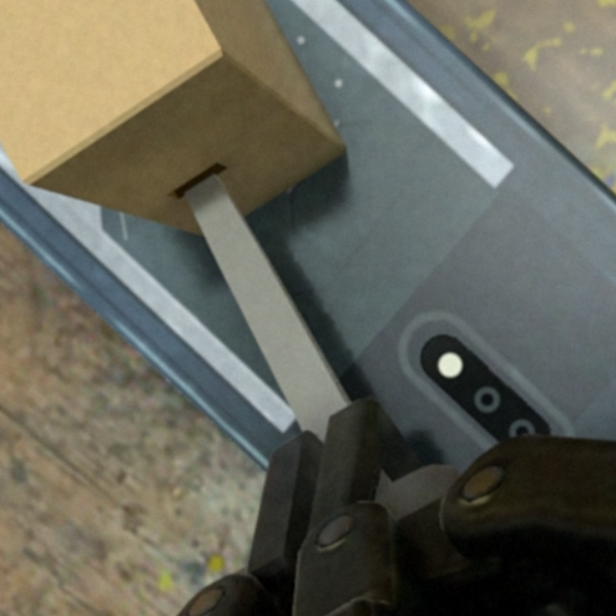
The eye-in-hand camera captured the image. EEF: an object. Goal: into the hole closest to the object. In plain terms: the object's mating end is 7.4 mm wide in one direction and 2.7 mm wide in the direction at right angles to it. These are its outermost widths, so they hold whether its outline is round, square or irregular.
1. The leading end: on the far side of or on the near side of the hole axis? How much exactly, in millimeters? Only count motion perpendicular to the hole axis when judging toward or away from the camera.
0 mm

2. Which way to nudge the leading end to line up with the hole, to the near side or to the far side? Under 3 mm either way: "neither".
neither

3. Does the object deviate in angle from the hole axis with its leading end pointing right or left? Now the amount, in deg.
1° right

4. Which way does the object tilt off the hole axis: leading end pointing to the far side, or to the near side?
far side

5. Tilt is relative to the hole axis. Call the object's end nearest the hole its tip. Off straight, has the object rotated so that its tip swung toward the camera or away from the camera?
Away from the camera

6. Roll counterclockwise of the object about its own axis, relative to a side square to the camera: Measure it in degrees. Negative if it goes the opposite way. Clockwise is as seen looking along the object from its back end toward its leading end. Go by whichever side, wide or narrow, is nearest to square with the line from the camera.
14
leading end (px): (201, 185)
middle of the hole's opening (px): (197, 181)
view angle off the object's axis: 67°

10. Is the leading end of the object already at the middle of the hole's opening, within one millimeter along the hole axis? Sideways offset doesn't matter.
yes
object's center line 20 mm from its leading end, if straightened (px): (265, 299)
